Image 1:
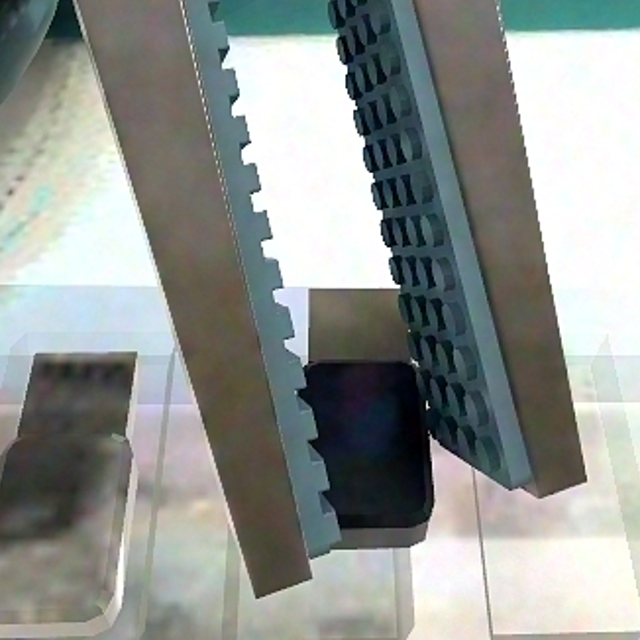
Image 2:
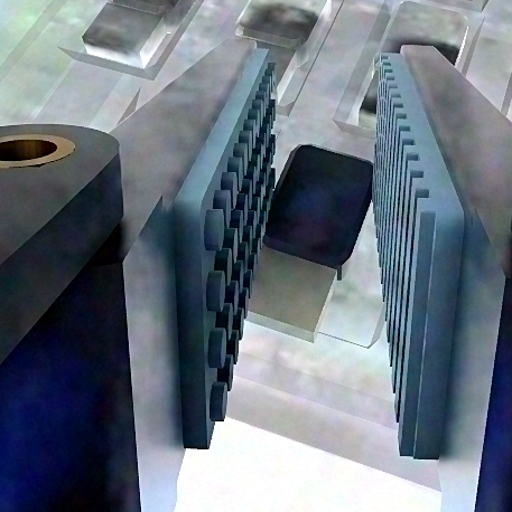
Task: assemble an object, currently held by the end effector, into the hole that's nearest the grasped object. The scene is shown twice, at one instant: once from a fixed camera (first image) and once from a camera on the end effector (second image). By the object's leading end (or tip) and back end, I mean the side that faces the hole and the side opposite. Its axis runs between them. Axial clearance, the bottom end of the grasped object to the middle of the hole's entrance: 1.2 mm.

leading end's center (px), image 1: (359, 422)
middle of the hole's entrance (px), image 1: (319, 473)
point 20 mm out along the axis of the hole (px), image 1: (327, 394)
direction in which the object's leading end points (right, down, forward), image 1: [-0.06, 0.73, 0.68]
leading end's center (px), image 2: (308, 248)
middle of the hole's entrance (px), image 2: (347, 233)
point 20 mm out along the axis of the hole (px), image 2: (352, 156)
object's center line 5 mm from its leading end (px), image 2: (308, 233)
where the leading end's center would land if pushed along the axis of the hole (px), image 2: (309, 252)
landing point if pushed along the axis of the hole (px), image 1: (358, 426)
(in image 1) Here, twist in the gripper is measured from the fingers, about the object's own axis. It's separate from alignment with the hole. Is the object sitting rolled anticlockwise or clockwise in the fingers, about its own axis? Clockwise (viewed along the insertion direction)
clockwise
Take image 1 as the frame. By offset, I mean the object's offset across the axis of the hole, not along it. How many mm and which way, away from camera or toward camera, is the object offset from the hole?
6 mm away from the camera.
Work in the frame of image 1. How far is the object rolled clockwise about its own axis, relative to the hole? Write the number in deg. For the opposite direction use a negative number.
0
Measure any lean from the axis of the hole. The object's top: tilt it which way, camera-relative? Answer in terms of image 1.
Toward the camera.
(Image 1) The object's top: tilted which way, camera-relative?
Away from the camera.
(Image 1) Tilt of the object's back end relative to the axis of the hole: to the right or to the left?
left
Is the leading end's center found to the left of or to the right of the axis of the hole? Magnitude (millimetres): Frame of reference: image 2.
6 mm left
